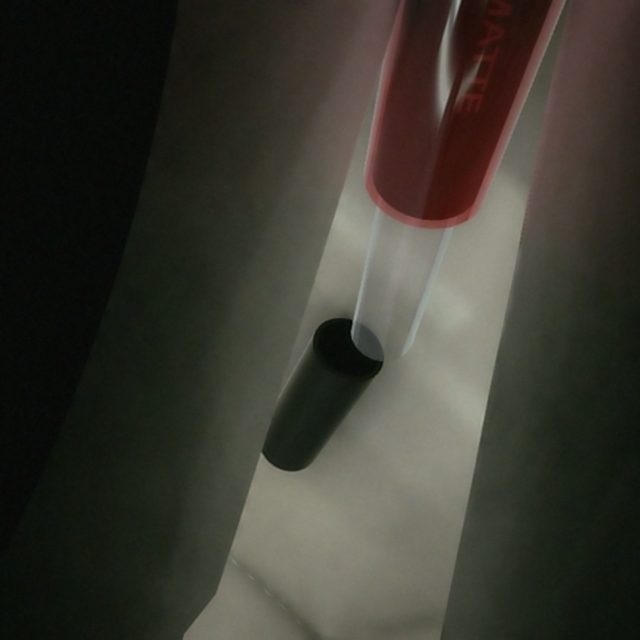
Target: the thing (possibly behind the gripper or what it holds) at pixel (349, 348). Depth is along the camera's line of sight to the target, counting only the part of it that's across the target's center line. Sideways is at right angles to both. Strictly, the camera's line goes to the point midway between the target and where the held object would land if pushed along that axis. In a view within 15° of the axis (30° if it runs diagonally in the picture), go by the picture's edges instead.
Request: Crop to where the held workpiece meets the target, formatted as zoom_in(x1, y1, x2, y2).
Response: zoom_in(230, 130, 550, 450)
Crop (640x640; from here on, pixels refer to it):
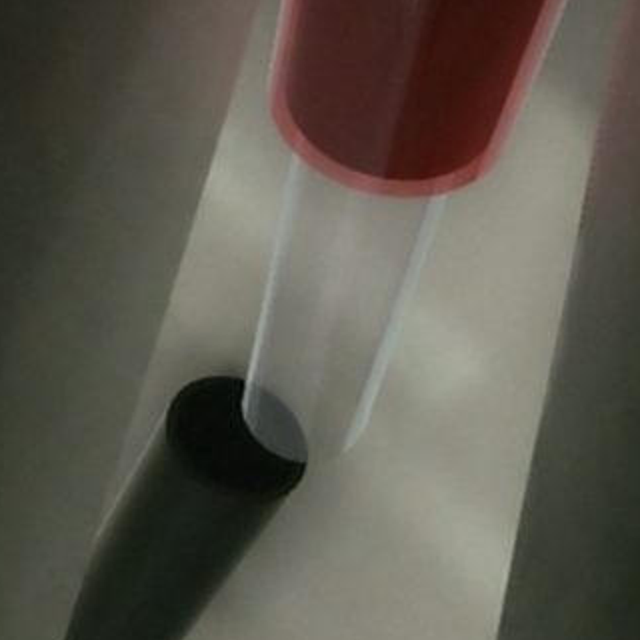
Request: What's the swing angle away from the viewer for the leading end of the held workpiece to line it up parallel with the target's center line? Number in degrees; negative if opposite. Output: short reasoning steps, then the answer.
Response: If it were straight, the held workpiece would be seen about 43° from end-on
It's seen about 32° from end-on
Its tail end leans 43 - 32 = 11° toward the viewer, so its leading end points away from the viewer
Answer: -11
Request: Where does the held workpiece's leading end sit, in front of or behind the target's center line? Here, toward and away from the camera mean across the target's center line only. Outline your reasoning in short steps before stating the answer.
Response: Leading end at (304, 408), target at (238, 436)
Gap along the axis ≈ 8.9 mm
Pushed straight in, it lands at (264, 466)
Its miss has a component of 10.7 px toward the viewer
Scale that way ≈ 8.75 px/mm
Offset = 10.7 / 8.75 = 1.2 mm
Answer: in front
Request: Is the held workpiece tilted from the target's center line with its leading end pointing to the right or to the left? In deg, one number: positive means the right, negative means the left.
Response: +10
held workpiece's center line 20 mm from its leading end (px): (346, 260)
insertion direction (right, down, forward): [-0.32, 0.58, 0.75]
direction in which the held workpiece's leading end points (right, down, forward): [-0.07, 0.53, 0.84]
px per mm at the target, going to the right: 11.5
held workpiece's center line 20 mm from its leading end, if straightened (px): (413, 249)
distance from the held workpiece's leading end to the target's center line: 3.5 mm
